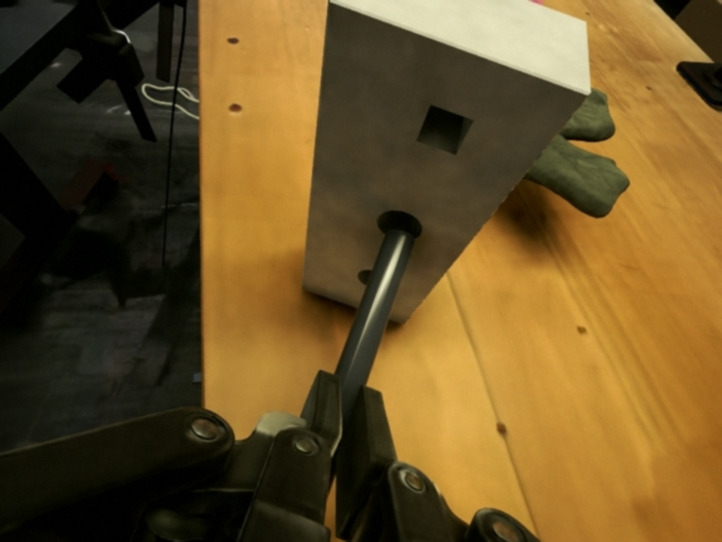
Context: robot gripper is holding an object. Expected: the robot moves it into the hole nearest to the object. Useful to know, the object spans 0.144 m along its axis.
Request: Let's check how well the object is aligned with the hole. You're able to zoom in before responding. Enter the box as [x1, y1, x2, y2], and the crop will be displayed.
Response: [330, 180, 490, 340]
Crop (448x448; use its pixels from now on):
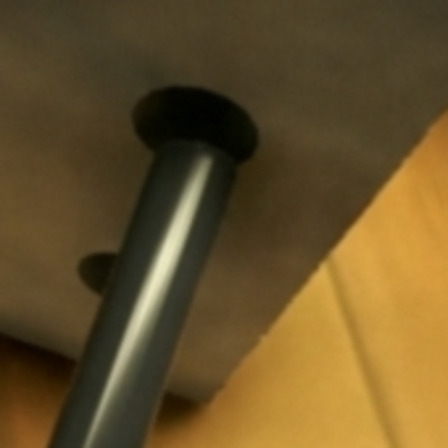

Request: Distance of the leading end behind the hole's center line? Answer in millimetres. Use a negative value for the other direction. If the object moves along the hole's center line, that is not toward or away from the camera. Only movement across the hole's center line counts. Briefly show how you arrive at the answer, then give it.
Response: Leading end at [200, 153], hole at [194, 130]
Gap along the axis ≈ 2.9 mm
Pushed straight in, it lands at [205, 136]
Its miss has a component of 3.1 px away from the viewer
Scale that way ≈ 4.75 px/mm
Offset = 3.1 / 4.75 = 0.7 mm
So: 0.7

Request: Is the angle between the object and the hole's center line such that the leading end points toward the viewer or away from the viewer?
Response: Toward

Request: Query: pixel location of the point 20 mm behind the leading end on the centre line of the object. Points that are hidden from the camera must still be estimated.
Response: [152, 290]

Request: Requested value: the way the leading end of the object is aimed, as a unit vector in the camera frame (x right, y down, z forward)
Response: [0.33, -0.90, 0.28]

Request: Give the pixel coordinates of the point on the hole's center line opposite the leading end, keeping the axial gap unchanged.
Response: [189, 146]

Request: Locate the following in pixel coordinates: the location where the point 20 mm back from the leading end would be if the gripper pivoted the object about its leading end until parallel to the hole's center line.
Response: [164, 278]
